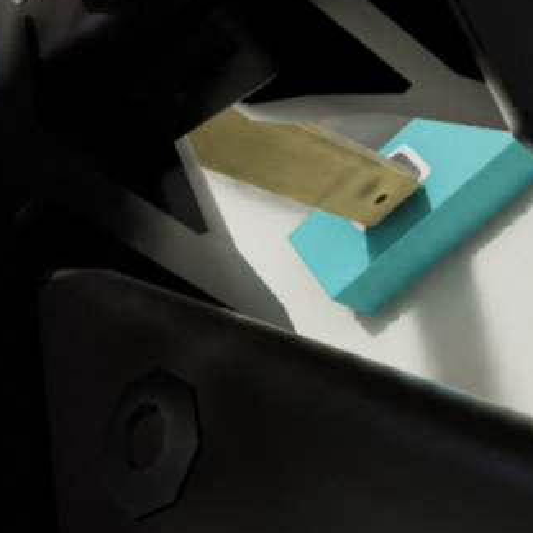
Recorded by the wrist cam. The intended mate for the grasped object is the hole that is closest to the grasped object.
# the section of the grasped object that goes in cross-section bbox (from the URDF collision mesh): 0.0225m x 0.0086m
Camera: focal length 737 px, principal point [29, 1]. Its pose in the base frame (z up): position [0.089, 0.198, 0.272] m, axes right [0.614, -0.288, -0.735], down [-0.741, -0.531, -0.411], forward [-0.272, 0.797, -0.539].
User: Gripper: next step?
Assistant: Swing the grasped object's back end 3 deg toward the top of the picture and 6 deg further from the camera, pivoting on its leading end. Move the grasped object 2 mm toward the top of the picture and 4 mm further from the camera. Then guide it straight in.

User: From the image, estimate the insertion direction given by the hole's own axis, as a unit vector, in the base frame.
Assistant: [0.00, 0.00, -1.00]

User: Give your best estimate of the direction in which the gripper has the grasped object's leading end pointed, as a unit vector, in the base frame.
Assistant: [0.01, 0.11, -0.99]

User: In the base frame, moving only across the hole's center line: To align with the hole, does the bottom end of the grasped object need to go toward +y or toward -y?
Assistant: +y

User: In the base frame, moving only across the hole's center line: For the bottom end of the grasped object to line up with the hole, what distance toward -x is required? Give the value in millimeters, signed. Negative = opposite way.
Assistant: 0

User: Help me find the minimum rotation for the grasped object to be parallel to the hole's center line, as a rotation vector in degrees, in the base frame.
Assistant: [-6, 1, 0]

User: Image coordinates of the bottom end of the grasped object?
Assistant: [389, 197]

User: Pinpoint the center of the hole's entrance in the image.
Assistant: [382, 186]

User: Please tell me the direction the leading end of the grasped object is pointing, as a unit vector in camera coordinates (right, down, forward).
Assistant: [0.71, 0.34, 0.62]

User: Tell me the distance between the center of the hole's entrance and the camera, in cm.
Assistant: 27.9 cm

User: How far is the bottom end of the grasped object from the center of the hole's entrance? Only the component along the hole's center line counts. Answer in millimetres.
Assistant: 1 mm

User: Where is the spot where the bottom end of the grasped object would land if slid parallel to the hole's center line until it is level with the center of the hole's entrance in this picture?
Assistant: [391, 198]

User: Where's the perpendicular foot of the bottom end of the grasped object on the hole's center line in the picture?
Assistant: [380, 185]

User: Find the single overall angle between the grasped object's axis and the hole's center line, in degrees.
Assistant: 7
